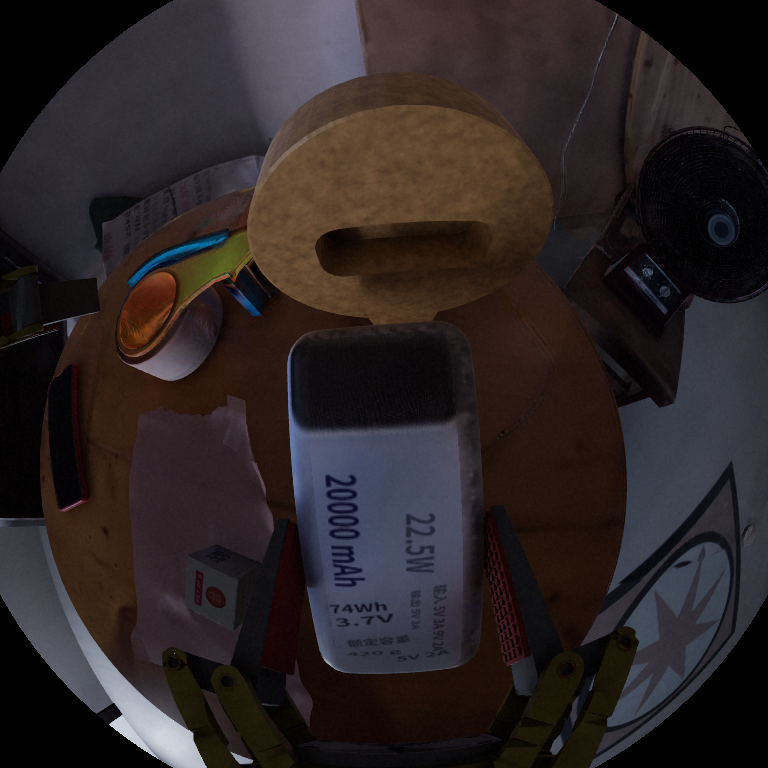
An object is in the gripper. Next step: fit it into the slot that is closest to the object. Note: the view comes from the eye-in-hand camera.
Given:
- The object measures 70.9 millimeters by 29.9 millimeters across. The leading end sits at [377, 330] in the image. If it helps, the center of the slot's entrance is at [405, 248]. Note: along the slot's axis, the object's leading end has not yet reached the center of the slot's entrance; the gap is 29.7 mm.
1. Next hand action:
Tilt the object's back end 6.8 degrees closer to the camera, pivoting on its leading end. Move the object 16 mm right and 13 mm closer to the camera. Then guide it straight in.
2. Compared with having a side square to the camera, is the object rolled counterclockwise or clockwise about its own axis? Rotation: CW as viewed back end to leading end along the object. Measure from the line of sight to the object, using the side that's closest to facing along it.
counterclockwise
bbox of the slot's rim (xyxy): [316, 220, 492, 276]
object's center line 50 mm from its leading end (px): [385, 457]
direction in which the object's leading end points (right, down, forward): [-0.07, -0.99, 0.14]
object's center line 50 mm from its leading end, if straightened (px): [388, 457]
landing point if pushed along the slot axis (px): [372, 271]
